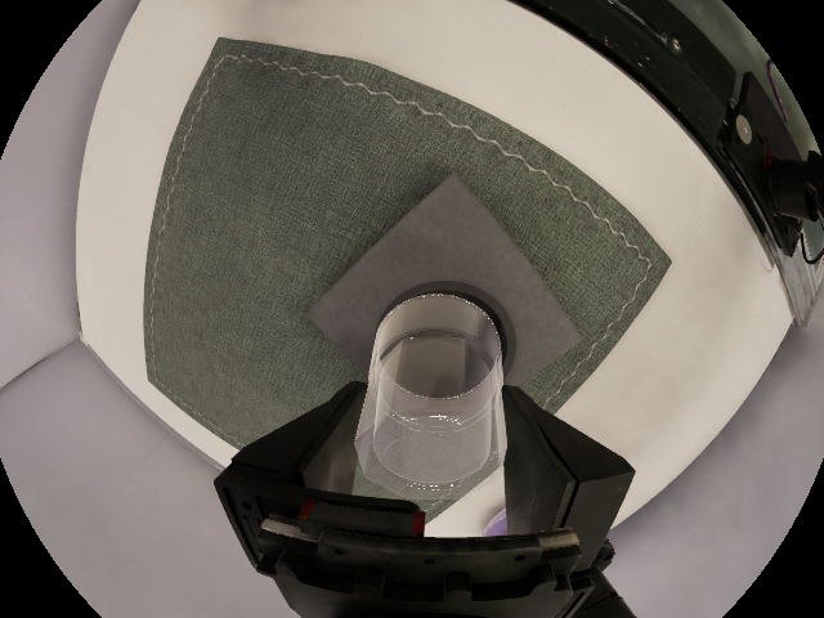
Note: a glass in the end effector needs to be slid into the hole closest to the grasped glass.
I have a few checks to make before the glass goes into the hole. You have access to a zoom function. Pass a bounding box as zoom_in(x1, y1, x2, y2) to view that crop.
zoom_in(330, 270, 610, 550)
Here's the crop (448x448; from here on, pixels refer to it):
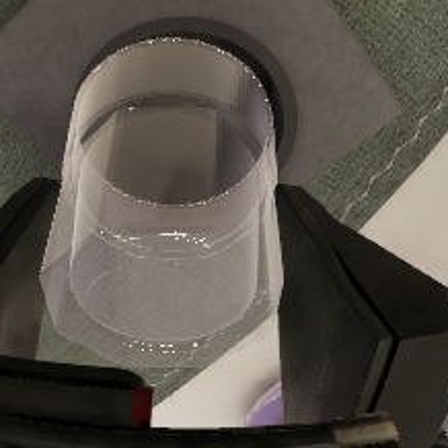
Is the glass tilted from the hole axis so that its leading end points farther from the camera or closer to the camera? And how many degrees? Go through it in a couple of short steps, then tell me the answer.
If it were straight, the glass would be seen about 29° from end-on
It's seen about 33° from end-on
Its tail end leans 33 - 29 = 4° farther from the camera, so its leading end points closer to the camera
Answer: closer, 4 deg
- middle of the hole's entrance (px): [184, 128]
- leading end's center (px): [172, 131]
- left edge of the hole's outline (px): [84, 122]
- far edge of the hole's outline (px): [178, 208]
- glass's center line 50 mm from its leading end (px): [167, 214]
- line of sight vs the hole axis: 28 deg
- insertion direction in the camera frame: [0.11, -0.35, 0.93]
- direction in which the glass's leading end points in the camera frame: [0.10, -0.41, 0.91]
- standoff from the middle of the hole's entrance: 3.4 mm
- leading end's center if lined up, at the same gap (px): [184, 132]
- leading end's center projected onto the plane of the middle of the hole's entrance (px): [172, 127]
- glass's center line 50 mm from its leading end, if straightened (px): [165, 206]
